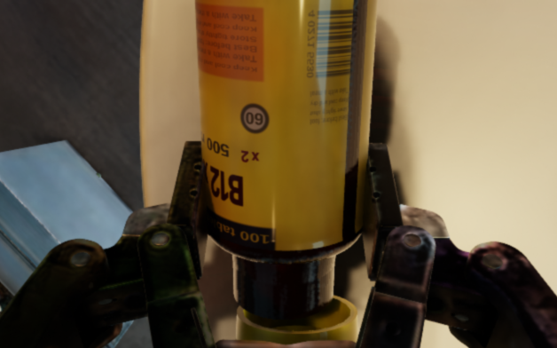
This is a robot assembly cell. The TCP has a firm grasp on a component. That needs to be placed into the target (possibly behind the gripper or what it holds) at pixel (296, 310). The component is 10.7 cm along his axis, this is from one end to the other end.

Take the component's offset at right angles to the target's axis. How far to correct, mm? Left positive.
-4.4 mm
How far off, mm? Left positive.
4.4 mm
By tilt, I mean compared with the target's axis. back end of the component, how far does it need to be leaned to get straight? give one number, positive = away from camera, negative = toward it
+13°
